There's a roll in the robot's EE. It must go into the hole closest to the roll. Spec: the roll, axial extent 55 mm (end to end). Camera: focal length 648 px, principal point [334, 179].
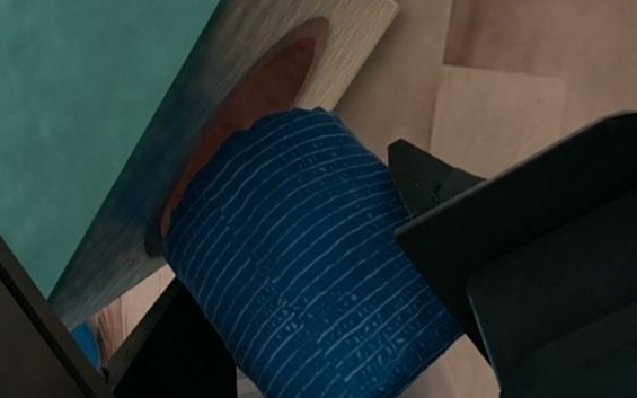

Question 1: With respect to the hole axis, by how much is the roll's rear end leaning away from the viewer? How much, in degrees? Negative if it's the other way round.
-15

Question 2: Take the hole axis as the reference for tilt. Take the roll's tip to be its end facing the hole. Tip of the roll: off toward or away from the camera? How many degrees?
Away, 15°

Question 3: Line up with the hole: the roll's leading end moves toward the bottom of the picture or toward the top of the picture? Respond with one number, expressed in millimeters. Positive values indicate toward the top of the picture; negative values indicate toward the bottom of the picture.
6

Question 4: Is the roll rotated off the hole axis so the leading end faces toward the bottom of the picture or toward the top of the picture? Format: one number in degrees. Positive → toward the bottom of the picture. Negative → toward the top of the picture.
-14

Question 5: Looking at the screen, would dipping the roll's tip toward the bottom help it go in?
Yes
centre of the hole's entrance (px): [242, 140]
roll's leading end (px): [249, 179]
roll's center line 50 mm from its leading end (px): [394, 361]
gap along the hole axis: 7 mm
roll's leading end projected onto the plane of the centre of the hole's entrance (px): [226, 162]
